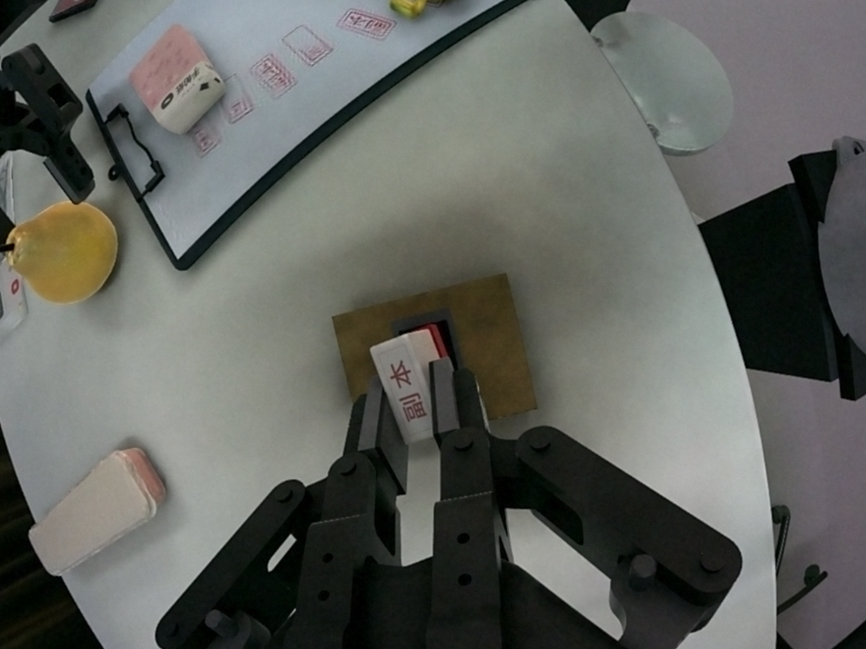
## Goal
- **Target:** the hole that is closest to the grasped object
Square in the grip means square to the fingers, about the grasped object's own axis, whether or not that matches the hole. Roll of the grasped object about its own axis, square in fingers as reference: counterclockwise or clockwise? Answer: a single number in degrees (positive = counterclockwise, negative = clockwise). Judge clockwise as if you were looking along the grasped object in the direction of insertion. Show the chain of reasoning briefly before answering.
Across its leading end, its midline runs from [417, 331] to [446, 407]
Square in the fingers, that would run from [421, 330] to [442, 408]
So it's rolled about 5° counterclockwise
Answer: 5

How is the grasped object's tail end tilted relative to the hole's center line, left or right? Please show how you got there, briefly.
Leading end at [431, 369]
50 mm back along its center line: [413, 384]
If it were straight, that would be at [419, 383]
The difference has a component of 5.5 px left
At about 2.94 px/mm, that's 5.5 / 2.94 = 1.9 mm
Its tail end leans asin(1.9 / 50) = 2° that way, so its leading end points right
Answer: left

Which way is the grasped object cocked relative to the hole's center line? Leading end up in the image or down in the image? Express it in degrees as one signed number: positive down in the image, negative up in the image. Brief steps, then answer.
Leading end at [431, 369]
50 mm back along its center line: [413, 384]
If it were straight, that would be at [419, 383]
The difference has a component of 1.1 px down in the image
At about 2.93 px/mm, that's 1.1 / 2.93 = 0.4 mm
Its tail end leans asin(0.4 / 50) = 0° that way
Answer: 0

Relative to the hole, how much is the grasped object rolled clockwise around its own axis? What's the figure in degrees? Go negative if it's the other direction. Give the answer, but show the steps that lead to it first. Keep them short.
Across its leading end, its midline runs from [417, 331] to [446, 407]
Matched to the hole, that would run from [422, 329] to [441, 408]
So it's rolled about 7° counterclockwise
Answer: -7
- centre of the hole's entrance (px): [432, 368]
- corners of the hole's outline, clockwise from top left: [398, 330], [446, 318], [467, 406], [419, 417]
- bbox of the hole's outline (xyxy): [398, 318, 467, 417]
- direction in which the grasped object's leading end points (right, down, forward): [0.16, -0.04, 0.99]

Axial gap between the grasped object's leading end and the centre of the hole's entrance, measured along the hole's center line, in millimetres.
Hard to tell when looking along the axis: probably 0 to 10 mm. A look from the side would help.
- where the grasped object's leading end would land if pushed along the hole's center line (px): [432, 368]
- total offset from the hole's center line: 0.3 mm
